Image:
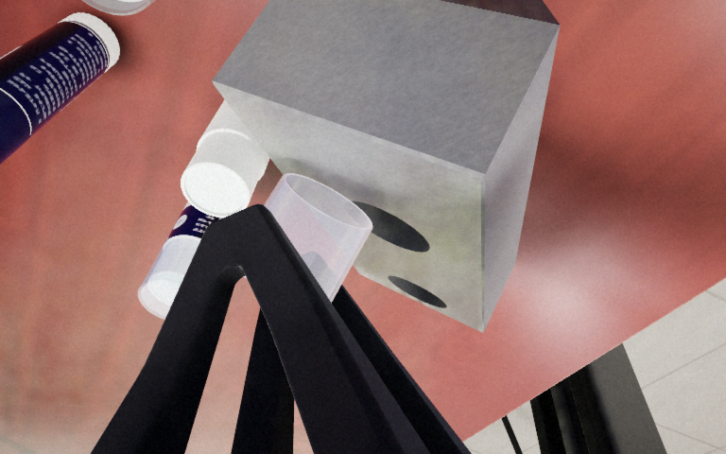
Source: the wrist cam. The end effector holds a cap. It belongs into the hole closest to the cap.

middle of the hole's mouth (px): (386,227)
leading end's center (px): (327,202)
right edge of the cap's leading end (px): (372,228)
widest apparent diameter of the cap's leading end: 104 px
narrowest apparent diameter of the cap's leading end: 26 px
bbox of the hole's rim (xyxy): [344, 201, 429, 252]
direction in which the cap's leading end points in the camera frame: [0.47, -0.85, 0.24]
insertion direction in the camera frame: [0.47, -0.85, 0.25]
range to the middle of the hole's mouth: 12.9 cm
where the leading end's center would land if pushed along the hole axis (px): (338,184)
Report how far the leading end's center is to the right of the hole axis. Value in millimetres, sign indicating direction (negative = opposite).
-16.2
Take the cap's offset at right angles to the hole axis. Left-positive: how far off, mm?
16.2 mm
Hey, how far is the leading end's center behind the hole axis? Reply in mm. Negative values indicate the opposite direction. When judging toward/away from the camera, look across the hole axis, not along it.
-12.2
